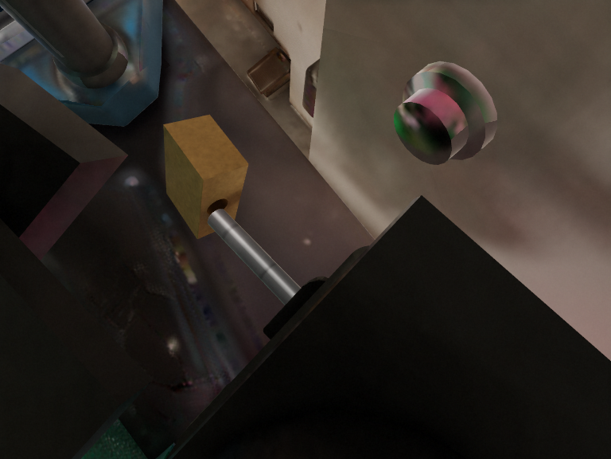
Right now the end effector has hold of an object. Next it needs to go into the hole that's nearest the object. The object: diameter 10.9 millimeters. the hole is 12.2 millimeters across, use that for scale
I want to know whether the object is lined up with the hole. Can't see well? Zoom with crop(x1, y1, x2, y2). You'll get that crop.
crop(160, 190, 260, 290)
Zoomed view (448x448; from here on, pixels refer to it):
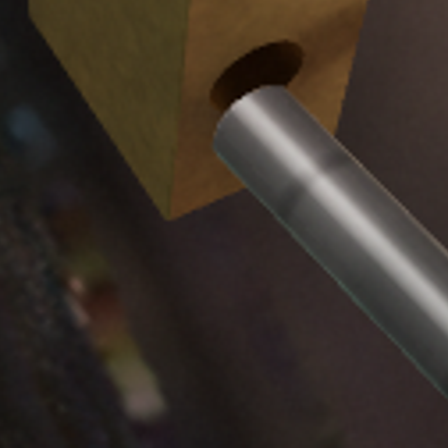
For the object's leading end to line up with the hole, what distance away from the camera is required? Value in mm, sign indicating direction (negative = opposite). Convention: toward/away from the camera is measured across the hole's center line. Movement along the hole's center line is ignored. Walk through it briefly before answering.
Leading end at (248, 117), hole at (257, 77)
Gap along the axis ≈ 2.7 mm
Pushed straight in, it lands at (235, 100)
Its miss has a component of 7.1 px away from the camera
Scale that way ≈ 4.09 px/mm
Offset = 7.1 / 4.09 = 1.7 mm
Answer: -1.7
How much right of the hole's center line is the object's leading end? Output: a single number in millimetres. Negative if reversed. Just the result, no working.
-3.6
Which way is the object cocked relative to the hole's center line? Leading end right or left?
left
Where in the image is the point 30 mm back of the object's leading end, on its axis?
(419, 295)
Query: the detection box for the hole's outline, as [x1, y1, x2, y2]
[209, 40, 304, 112]
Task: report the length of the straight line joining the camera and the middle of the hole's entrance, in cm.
17.5 cm
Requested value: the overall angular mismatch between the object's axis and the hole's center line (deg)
8°
